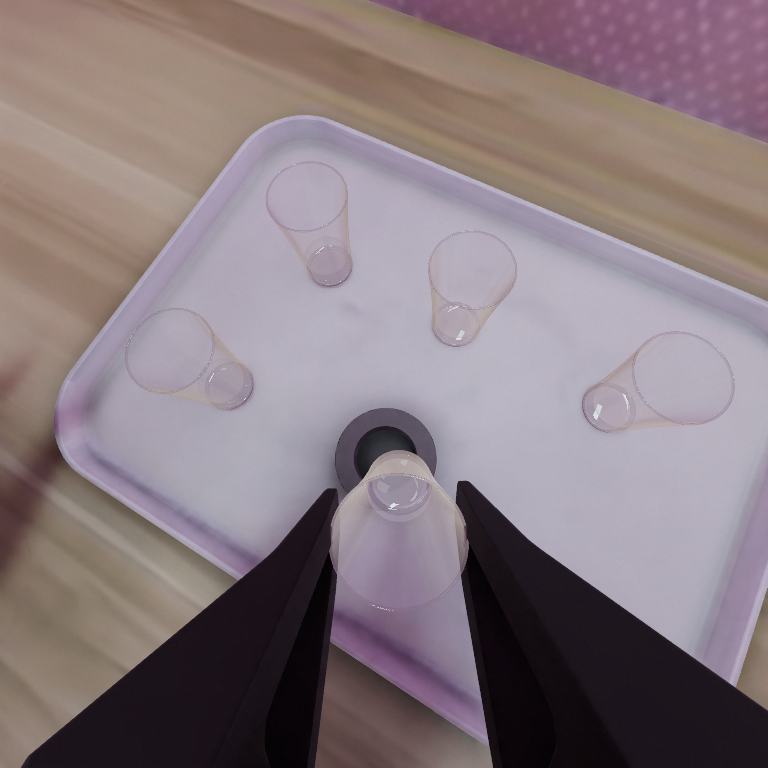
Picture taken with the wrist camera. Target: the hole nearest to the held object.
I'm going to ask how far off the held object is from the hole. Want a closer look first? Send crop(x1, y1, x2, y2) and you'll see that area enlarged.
crop(290, 420, 500, 630)
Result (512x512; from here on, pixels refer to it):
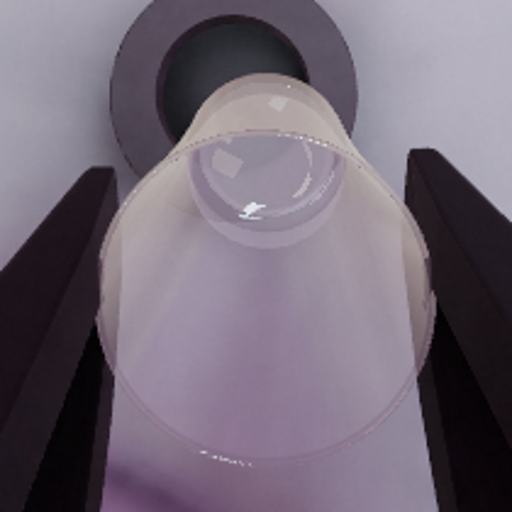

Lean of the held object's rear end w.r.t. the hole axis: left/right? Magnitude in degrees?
0.0 degrees

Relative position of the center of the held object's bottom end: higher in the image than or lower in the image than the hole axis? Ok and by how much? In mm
lower, 9.3 mm

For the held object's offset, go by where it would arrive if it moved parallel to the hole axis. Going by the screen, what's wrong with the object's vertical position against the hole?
It's low

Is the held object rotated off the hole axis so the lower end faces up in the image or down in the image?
up

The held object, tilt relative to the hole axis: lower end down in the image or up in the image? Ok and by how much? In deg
up, 16.4 degrees

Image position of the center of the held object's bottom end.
[266, 149]

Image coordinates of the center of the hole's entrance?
[232, 92]

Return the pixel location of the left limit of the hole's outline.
[155, 92]

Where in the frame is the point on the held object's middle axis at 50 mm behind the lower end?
[261, 281]

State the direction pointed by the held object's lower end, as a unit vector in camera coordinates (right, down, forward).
[0.05, -0.03, 1.00]

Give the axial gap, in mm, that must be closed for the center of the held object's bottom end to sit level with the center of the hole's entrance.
Can't tell exactly from nearly end-on: about 0 to 16 mm. A look from the side would settle it.

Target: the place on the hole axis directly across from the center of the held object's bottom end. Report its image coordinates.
[229, 87]

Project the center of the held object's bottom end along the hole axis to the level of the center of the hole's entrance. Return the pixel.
[267, 150]

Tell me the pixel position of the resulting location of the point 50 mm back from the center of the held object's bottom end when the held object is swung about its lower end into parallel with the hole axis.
[259, 137]
